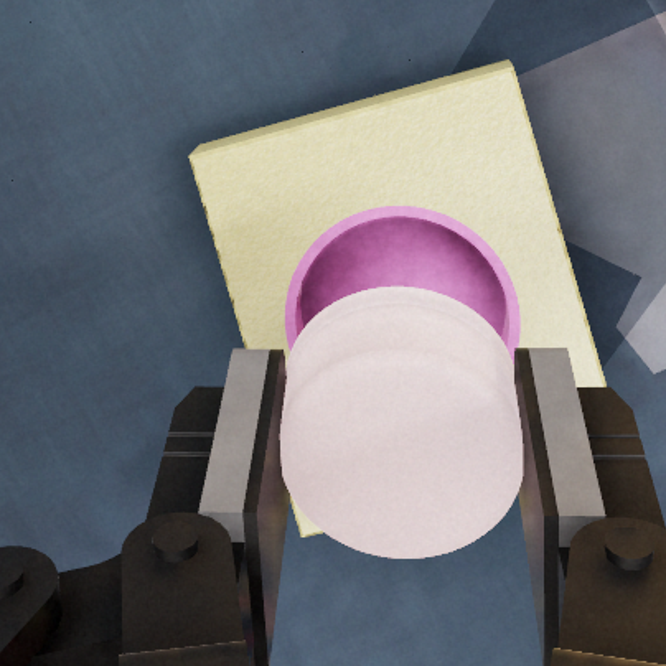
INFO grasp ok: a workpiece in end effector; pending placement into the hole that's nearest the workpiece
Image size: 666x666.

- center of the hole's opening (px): (401, 321)
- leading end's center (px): (399, 387)
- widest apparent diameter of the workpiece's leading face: 232 px
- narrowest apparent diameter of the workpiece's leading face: 196 px
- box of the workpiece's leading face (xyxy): [285, 286, 515, 482]
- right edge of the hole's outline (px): (509, 329)
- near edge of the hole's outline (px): (406, 216)
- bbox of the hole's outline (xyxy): [295, 216, 509, 425]
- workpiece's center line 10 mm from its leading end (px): (400, 430)
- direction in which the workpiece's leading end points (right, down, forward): [0.12, -0.33, 0.94]
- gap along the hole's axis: 34.5 mm
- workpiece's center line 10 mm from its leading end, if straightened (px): (398, 410)
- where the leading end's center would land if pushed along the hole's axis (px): (402, 319)

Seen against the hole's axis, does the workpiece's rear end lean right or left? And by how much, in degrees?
2° right

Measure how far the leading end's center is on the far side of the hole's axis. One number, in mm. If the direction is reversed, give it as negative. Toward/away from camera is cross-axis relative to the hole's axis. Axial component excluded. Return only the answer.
-0.3

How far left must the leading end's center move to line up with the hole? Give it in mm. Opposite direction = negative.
0.2

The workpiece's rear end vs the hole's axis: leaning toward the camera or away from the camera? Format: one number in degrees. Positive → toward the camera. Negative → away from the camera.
-16
